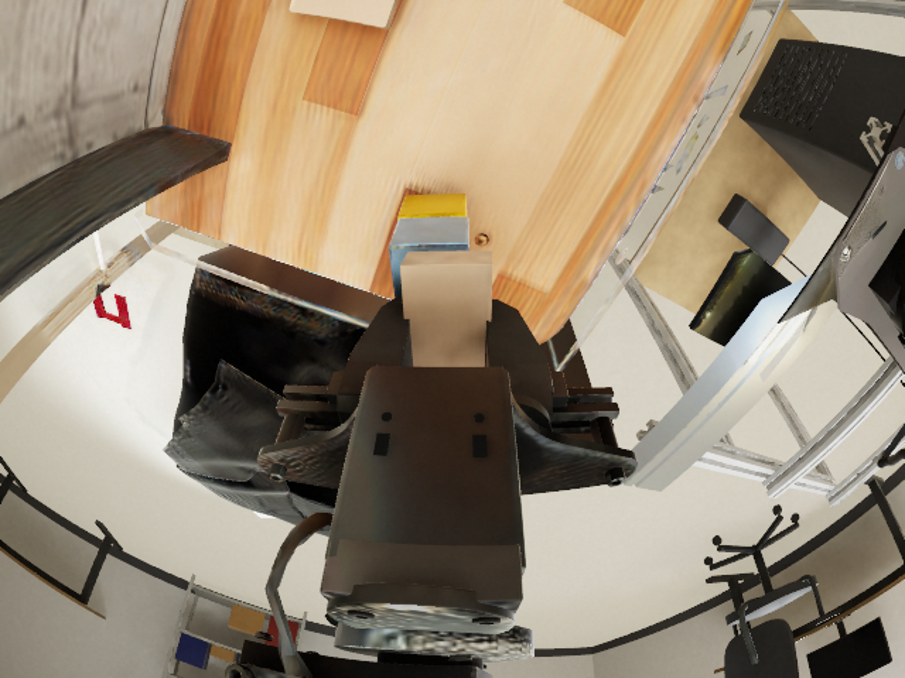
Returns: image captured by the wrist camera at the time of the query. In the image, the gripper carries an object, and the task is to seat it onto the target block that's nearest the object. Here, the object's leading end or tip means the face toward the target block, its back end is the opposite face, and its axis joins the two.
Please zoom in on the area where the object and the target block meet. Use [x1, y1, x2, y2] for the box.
[300, 190, 560, 450]
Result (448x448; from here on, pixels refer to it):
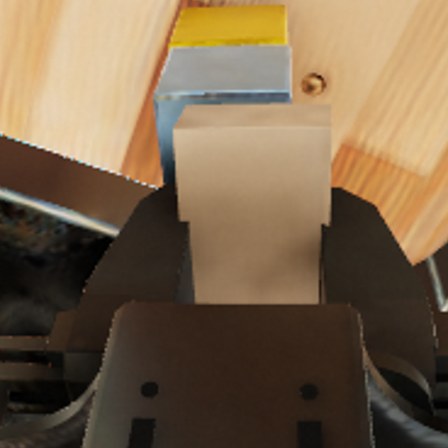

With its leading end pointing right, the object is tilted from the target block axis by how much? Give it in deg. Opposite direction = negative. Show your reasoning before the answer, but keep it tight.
Leading end at [260, 235]
10 mm back along its center line: [258, 258]
If it were straight, that would be at [259, 264]
The difference has a component of 0.9 px left
At about 4.89 px/mm, that's 0.9 / 4.89 = 0.2 mm
Its back end leans asin(0.2 / 10) = 1° that way, so its leading end points right
Answer: +1

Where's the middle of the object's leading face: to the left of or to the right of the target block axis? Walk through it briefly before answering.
Leading end at [260, 235], target block at [229, 215]
Gap along the axis ≈ 7.0 mm
Pushed straight on, it lands at [261, 217]
Its miss has a component of 32.7 px right
Scale that way ≈ 4.46 px/mm
Offset = 32.7 / 4.46 = 7.3 mm
Answer: Right

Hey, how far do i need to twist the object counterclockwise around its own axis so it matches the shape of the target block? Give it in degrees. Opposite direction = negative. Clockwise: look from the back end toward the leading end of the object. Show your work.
Across its leading end, its midline runs from [194, 235] to [328, 236]
Matched to the target block, that would run from [194, 236] to [328, 235]
So it's rolled about 1° clockwise
Answer: +1

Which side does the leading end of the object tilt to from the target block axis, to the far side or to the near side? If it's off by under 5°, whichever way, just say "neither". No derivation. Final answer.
Far side

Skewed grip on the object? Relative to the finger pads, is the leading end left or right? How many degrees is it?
Right, 1°

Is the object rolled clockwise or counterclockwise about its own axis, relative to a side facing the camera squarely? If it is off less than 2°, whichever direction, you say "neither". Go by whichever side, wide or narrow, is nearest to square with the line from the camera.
Counterclockwise

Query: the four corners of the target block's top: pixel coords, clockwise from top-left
[149, 94], [292, 90], [294, 314], [179, 314]

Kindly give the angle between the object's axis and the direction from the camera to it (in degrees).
28°

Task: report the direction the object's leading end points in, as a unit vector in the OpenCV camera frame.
[0.04, -0.50, 0.87]
